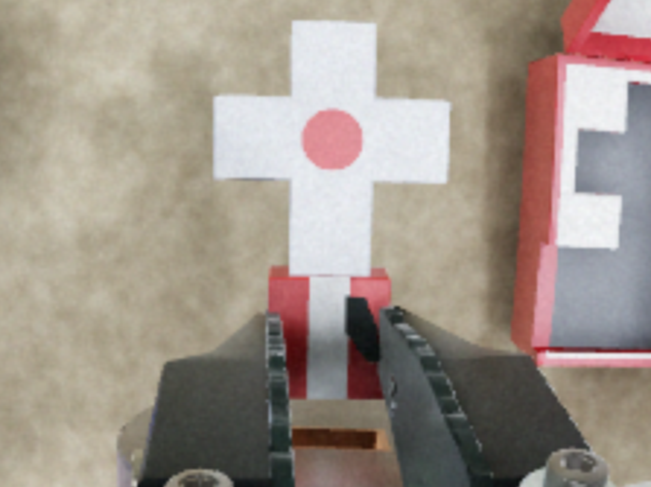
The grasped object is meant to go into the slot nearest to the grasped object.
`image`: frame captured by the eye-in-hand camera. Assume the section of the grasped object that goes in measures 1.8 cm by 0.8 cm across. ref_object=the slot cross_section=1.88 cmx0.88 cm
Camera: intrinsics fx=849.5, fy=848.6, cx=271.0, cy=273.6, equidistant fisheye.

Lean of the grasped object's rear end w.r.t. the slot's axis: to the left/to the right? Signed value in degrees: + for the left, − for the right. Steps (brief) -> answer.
Leading end at (325, 390)
50 mm back along its center line: (332, 63)
If it were straight, that would be at (340, 65)
The difference has a component of 7.0 px to the left
At about 6.81 px/mm, that's 7.0 / 6.81 = 1.0 mm
Its rear end leans asin(1.0 / 50) = 1° that way, so its leading end points to the right
Answer: 1
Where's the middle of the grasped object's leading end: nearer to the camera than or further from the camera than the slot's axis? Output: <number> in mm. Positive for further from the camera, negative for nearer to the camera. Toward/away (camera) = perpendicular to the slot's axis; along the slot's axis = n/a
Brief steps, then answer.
Leading end at (325, 390), slot at (321, 437)
Gap along the axis ≈ 8.1 mm
Pushed straight in, it lands at (322, 438)
Its miss has a component of 0.8 px nearer to the camera
Scale that way ≈ 2.13 px/mm
Offset = 0.8 / 2.13 = 0.4 mm
Answer: -0.4
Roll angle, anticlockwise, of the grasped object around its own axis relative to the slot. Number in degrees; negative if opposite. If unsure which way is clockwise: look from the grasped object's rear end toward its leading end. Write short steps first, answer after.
Across its leading end, its midline runs from (267, 389) to (382, 390)
Matched to the slot, that would run from (267, 389) to (382, 390)
So it's rolled about 0°
Answer: 0
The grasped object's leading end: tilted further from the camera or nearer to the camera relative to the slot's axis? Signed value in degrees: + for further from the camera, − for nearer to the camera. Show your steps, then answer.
If it were straight, the grasped object would be seen about 73° from end-on
It's seen about 68° from end-on
Its rear end leans 73 - 68 = 5° nearer to the camera, so its leading end points further from the camera
Answer: 5
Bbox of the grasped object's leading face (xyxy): [267, 380, 385, 400]
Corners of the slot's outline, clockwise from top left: (262, 426), (376, 430), (382, 449), (261, 445)
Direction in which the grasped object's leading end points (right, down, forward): [-0.01, 0.97, 0.24]
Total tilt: 5°
